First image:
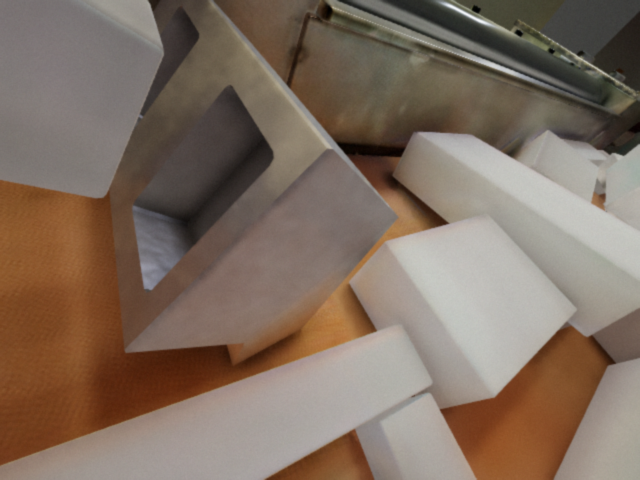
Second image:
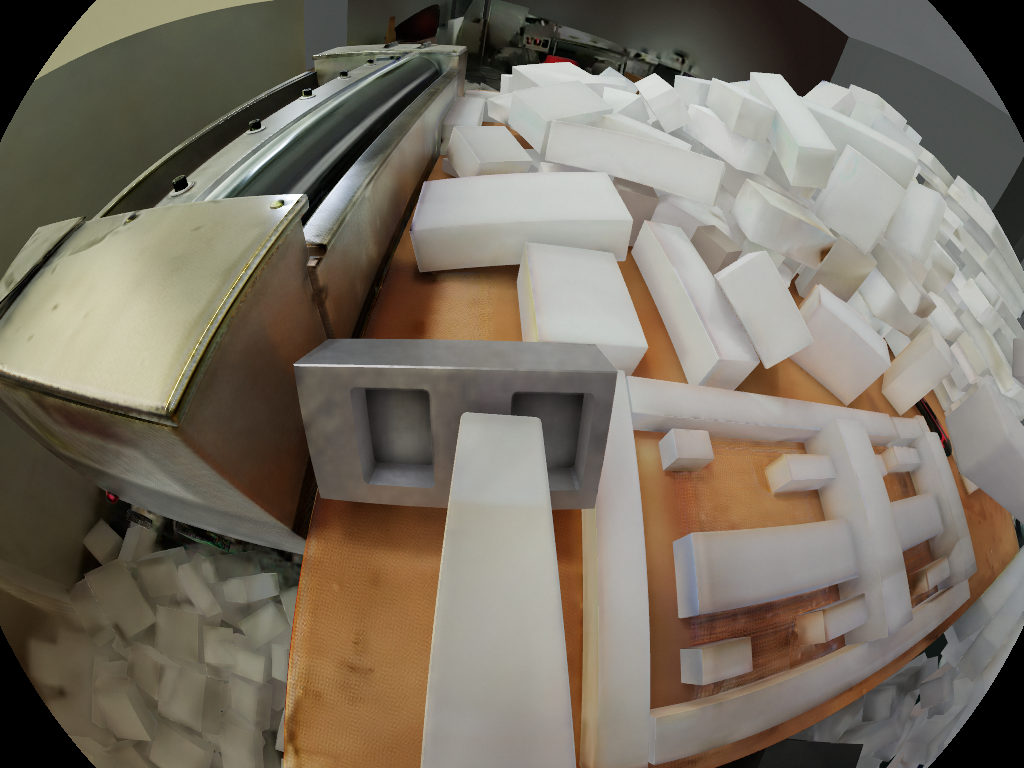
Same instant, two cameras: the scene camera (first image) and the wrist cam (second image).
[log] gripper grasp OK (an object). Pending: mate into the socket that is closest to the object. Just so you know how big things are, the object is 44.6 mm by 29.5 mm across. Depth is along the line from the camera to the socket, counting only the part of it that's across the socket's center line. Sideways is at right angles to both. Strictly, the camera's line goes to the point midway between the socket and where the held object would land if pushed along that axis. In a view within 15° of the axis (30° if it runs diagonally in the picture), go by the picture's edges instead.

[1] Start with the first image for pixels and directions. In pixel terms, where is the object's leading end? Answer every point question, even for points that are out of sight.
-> (128, 105)
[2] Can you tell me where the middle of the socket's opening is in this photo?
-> (188, 186)
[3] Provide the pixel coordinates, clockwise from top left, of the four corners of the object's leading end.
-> (152, 1), (168, 50), (105, 202), (103, 139)
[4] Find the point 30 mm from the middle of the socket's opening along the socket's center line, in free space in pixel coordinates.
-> (32, 118)
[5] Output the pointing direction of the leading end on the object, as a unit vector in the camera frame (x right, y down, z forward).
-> [0.66, 0.13, 0.74]
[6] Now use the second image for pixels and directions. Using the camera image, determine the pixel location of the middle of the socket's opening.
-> (549, 445)
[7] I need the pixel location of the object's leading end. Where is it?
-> (497, 457)
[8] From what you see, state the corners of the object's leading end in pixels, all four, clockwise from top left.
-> (462, 410), (541, 415), (527, 495), (460, 491)
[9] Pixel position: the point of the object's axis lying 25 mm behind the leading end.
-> (496, 504)
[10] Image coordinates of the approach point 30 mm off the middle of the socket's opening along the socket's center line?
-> (558, 485)
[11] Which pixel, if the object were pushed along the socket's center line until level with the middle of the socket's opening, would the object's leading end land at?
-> (497, 440)
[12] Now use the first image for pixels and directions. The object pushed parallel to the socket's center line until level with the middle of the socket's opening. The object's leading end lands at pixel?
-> (176, 133)
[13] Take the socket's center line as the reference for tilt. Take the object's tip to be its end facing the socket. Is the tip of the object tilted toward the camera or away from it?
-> toward
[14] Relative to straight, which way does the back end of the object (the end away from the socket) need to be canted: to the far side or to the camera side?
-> Camera side
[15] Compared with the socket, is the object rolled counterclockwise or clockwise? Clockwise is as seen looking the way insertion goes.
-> Clockwise
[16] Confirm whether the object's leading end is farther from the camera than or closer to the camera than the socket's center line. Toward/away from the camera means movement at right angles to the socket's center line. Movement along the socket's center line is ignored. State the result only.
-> Farther
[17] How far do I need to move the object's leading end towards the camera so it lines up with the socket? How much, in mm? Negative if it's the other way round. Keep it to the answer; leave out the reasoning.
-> 19.6
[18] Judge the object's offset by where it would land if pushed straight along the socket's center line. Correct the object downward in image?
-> Yes
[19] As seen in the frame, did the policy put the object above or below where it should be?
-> Above
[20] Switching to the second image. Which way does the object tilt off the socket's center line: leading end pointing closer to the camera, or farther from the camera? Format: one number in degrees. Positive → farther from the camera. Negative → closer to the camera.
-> -10
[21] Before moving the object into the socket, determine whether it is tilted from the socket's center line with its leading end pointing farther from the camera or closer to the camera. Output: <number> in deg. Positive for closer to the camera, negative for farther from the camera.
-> 10
